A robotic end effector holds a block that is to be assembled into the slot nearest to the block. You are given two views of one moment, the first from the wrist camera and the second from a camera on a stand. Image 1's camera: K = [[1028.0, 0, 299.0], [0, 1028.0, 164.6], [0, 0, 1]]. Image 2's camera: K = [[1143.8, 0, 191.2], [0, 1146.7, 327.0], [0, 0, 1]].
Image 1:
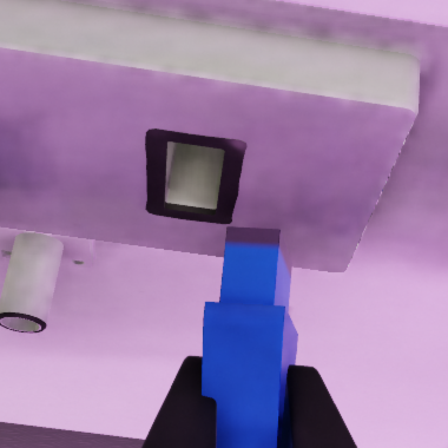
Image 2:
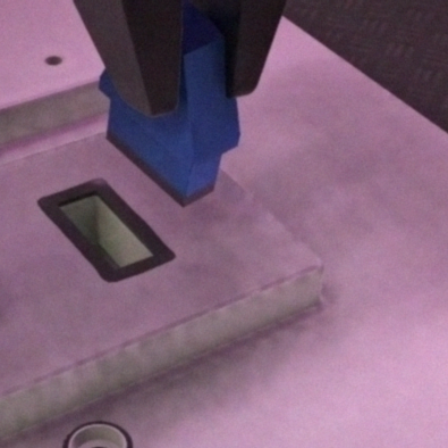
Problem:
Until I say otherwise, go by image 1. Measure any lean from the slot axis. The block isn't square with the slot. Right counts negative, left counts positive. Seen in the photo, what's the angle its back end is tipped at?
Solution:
-2.1°
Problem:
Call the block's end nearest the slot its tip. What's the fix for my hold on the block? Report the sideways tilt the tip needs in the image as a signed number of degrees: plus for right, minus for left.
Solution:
2.1°
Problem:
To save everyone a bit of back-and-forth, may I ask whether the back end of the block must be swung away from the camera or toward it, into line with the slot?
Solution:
Toward
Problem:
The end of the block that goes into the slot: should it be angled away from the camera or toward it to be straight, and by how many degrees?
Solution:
Away from the camera, 10.9°
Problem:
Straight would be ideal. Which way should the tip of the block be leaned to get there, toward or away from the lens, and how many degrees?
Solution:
Away from the lens, 10.9°
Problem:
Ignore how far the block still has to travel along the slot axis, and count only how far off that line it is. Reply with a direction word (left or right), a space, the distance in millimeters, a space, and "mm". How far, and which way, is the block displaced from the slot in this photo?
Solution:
right 10.1 mm
